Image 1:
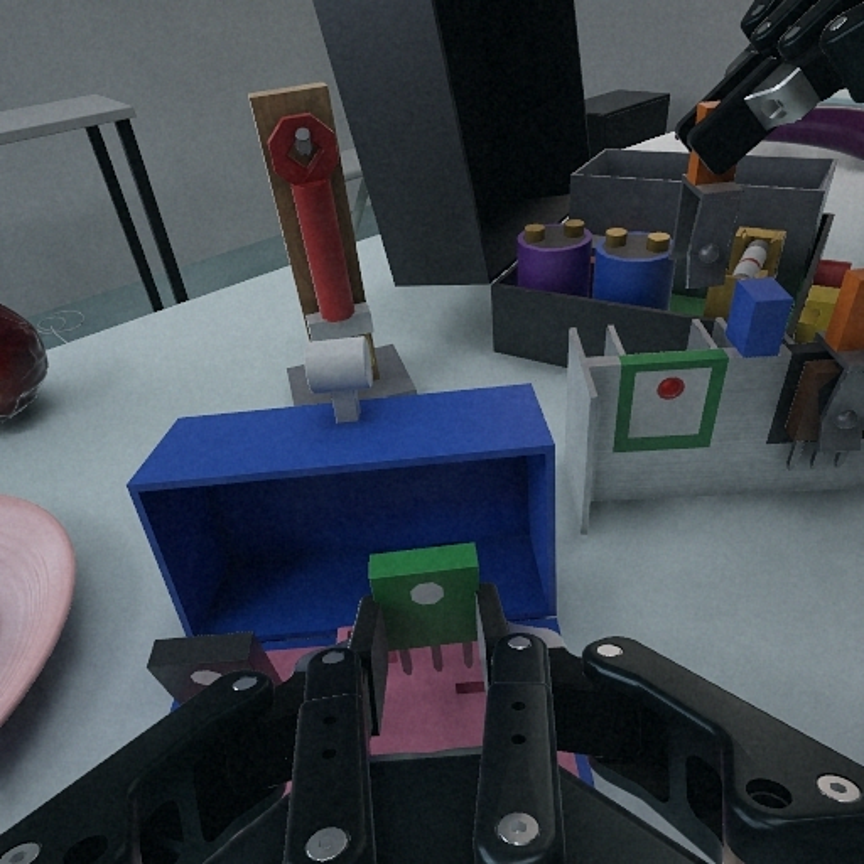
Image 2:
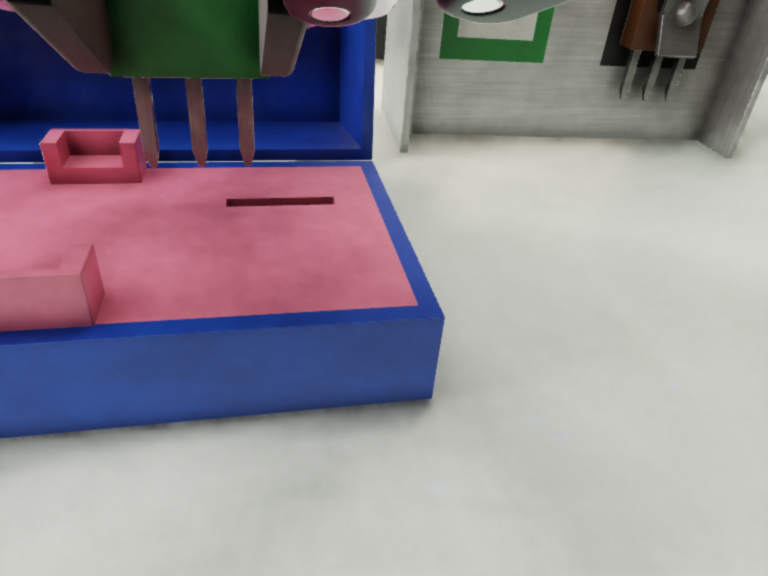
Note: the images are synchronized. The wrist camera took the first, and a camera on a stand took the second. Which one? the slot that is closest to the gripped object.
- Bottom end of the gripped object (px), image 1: [439, 670]
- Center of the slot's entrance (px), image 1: [492, 685]
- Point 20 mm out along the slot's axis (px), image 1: [490, 651]
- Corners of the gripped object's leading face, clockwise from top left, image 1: [406, 671], [471, 664], [472, 669], [406, 677]
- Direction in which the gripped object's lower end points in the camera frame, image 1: [0.09, 0.80, 0.60]
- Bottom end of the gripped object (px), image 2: [201, 166]
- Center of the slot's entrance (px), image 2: [281, 201]
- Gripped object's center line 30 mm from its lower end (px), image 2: [187, 19]
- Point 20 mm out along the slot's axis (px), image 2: [279, 116]
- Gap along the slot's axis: 8 mm
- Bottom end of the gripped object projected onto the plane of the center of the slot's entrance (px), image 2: [205, 199]
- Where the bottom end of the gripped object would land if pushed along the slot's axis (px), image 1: [441, 683]
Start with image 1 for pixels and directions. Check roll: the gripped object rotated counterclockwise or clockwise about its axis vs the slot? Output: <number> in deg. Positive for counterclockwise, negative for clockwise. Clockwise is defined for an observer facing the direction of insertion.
3
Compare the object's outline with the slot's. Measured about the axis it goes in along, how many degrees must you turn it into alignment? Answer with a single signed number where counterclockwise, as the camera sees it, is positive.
-3 degrees
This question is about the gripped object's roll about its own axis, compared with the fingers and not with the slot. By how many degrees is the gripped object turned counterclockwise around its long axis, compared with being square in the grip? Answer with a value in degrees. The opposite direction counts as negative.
2
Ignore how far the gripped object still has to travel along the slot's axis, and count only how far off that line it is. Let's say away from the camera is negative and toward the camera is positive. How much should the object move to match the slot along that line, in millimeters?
+3 mm
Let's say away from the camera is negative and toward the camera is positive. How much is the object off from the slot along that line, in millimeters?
-3 mm
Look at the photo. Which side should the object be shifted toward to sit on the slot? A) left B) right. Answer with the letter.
B
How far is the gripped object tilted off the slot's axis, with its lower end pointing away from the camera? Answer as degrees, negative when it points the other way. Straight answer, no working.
-1
